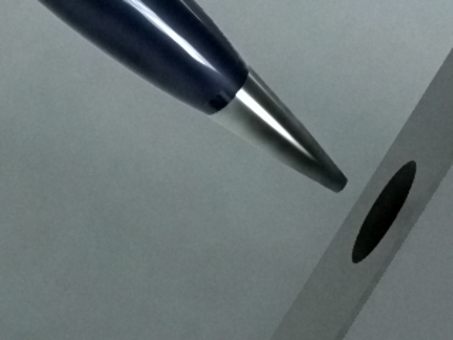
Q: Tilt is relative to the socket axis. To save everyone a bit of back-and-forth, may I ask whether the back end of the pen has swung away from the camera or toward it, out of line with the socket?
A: Toward
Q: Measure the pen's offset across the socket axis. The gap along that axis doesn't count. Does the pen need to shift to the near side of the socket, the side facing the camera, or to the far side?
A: near
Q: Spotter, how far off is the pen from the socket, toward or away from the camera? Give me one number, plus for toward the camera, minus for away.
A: -6.2 mm
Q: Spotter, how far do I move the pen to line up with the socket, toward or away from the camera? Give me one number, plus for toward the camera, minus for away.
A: +6.2 mm
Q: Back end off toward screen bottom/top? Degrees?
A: Toward screen top, 8°
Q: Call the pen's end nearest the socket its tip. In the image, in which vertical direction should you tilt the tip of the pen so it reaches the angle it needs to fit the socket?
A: Up
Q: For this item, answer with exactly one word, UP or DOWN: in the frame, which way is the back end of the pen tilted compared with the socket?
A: UP
